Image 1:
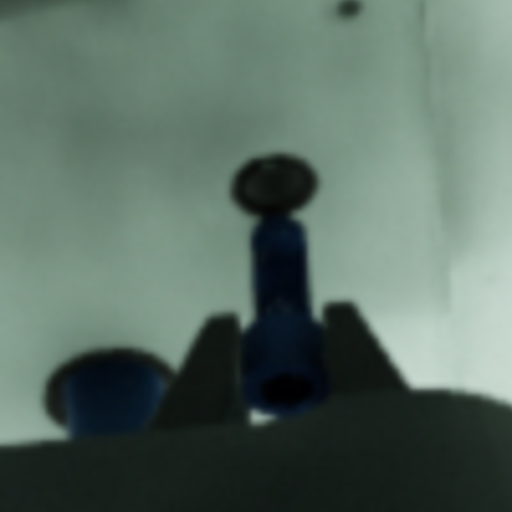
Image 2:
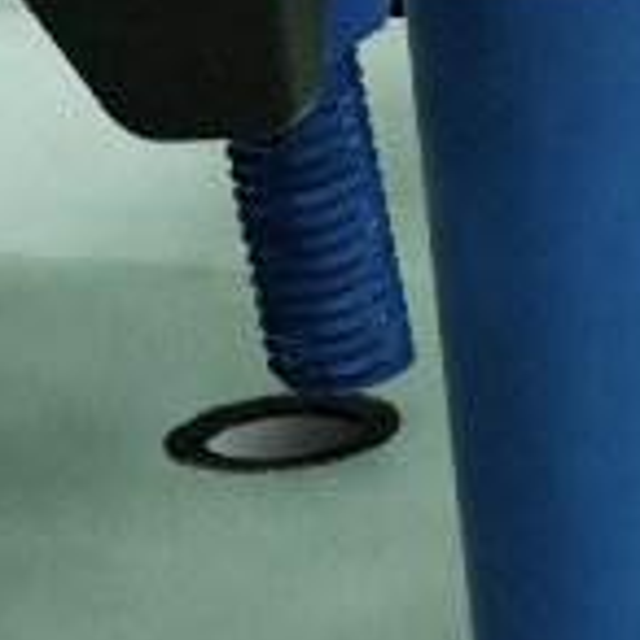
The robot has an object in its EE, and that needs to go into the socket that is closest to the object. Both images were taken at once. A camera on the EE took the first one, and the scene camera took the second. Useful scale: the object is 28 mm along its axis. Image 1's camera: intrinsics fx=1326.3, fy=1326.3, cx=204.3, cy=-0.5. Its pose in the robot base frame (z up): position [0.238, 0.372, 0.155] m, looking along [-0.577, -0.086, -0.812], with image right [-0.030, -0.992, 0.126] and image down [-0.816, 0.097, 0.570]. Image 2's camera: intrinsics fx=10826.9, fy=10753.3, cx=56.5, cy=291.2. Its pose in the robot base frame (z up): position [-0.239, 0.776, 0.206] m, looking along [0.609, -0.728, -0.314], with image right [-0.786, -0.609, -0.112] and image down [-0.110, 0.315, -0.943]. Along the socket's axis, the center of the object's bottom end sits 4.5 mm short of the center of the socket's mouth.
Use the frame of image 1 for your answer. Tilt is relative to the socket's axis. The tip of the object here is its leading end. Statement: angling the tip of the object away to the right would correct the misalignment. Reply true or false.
false

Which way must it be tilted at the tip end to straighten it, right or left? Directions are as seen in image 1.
left

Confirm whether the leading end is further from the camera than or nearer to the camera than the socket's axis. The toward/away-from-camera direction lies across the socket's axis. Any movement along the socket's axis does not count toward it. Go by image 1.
further

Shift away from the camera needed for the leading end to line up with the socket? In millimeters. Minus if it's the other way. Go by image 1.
-4.7

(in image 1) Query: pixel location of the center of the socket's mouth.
(274, 186)

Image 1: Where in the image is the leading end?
(278, 232)

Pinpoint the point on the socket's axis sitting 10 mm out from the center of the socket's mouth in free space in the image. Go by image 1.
(286, 235)

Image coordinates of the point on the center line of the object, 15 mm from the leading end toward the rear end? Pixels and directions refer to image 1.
(282, 312)

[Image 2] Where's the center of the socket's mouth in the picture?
(283, 430)

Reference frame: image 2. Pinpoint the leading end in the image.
(342, 363)

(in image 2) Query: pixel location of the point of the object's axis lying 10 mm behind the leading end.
(310, 196)

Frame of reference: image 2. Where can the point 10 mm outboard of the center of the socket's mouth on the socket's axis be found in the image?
(263, 256)

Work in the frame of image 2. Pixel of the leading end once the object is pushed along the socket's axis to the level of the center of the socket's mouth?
(351, 443)

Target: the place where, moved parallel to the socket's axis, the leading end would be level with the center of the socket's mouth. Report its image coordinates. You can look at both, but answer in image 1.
(272, 210)

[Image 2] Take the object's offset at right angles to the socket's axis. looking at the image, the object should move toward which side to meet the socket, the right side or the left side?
the left side

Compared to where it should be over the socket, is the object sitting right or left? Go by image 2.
right

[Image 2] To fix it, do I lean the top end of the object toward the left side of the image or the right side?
Right side

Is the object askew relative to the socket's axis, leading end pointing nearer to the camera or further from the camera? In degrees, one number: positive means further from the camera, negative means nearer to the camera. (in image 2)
6

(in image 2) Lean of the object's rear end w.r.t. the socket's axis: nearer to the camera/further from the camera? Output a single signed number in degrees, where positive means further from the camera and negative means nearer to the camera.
-6
